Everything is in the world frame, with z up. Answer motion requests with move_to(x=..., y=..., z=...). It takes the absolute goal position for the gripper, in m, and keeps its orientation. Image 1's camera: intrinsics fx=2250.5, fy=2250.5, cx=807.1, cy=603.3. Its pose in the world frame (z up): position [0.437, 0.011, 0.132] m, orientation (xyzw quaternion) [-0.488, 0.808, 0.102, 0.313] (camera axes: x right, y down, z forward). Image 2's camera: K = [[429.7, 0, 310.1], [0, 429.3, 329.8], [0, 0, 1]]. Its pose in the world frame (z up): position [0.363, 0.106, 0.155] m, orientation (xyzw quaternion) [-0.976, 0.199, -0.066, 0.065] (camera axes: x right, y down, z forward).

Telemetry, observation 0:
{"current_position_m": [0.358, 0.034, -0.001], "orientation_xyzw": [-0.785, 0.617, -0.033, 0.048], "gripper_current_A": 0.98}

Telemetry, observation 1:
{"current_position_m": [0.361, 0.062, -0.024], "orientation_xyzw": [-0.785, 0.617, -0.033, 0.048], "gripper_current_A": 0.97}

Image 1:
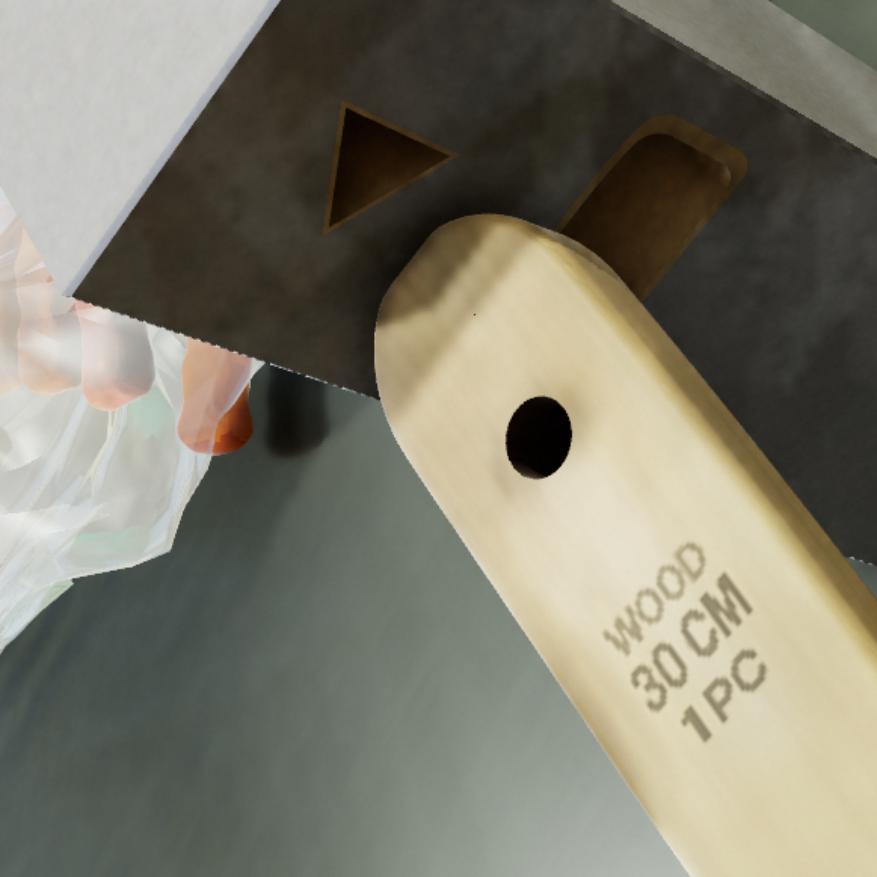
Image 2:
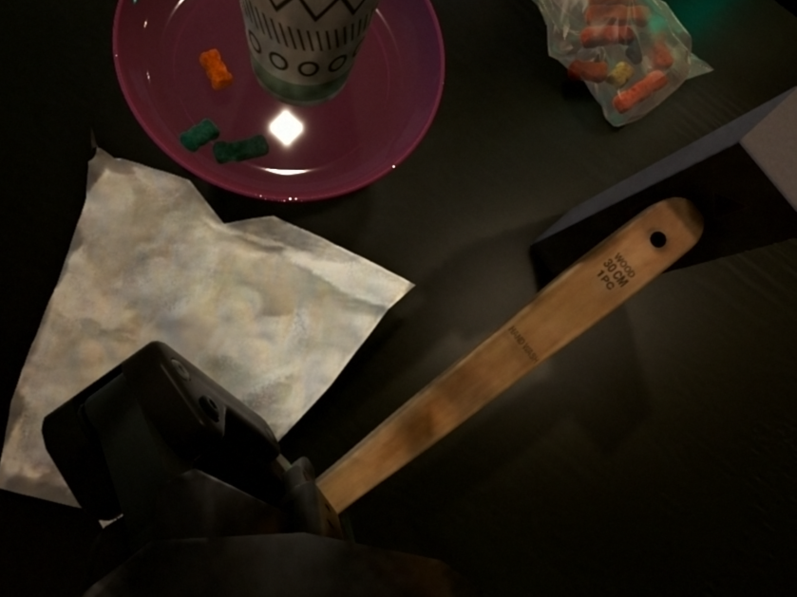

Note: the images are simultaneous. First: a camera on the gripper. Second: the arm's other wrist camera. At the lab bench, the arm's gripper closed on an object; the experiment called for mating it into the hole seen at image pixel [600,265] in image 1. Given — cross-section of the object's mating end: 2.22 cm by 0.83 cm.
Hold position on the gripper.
move_to(x=0.361, y=0.062, z=-0.024)

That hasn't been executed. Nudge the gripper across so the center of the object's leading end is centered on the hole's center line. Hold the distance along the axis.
move_to(x=0.362, y=0.058, z=-0.043)

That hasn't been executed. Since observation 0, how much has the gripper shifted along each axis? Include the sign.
[0.003, 0.028, -0.023]
